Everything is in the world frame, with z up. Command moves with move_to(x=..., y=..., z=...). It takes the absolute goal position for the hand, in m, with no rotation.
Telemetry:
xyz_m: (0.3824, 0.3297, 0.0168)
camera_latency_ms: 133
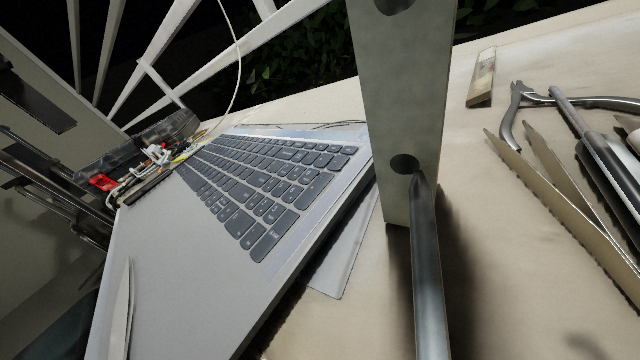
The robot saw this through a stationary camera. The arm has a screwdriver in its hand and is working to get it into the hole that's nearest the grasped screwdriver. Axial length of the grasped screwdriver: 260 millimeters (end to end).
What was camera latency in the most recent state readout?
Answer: 133 ms

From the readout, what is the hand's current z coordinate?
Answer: 0.0168 m

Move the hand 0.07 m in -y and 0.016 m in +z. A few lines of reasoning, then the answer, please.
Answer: Now at (0.3824, 0.3297, 0.0168)
Move by (0.0000, -0.0700, 0.0160)
x: 0.3824 + 0.0000 = 0.3824
y: 0.3297 - 0.0700 = 0.2597
z: 0.0168 + 0.0160 = 0.0328
Final answer: move_to(x=0.3824, y=0.2597, z=0.0328)
